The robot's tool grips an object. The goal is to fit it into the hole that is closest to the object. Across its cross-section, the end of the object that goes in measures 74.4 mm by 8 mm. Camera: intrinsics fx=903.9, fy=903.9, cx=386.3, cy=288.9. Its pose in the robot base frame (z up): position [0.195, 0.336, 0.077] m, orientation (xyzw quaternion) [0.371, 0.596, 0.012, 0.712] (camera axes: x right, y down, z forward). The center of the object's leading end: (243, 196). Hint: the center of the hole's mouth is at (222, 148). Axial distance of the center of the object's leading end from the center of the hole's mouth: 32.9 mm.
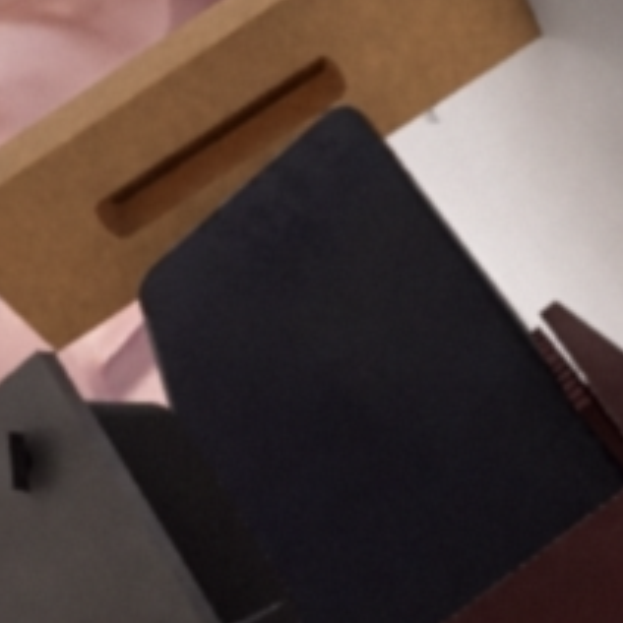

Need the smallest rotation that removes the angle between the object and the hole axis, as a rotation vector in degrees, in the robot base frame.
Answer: [0, 0, 9]
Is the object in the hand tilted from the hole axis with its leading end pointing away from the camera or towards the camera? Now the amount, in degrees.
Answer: Towards, 8.9°
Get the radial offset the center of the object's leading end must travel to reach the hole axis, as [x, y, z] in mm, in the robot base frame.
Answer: [0.2, 0.1, 0.2]
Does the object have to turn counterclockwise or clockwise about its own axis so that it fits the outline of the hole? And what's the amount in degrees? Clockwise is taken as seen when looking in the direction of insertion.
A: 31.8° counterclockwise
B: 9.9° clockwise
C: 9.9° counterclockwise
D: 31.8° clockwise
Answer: B
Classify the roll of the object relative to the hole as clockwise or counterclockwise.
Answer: Counterclockwise
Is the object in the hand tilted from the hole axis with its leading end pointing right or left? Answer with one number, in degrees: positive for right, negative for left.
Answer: -1.5
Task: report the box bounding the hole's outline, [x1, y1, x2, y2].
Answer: [94, 59, 347, 235]
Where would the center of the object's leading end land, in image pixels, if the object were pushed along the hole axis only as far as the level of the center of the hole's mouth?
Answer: (222, 147)
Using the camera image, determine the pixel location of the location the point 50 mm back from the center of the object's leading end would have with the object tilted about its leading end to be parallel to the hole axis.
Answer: (286, 295)
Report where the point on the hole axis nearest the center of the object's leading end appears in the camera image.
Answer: (243, 197)
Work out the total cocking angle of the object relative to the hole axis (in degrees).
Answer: 9.0°
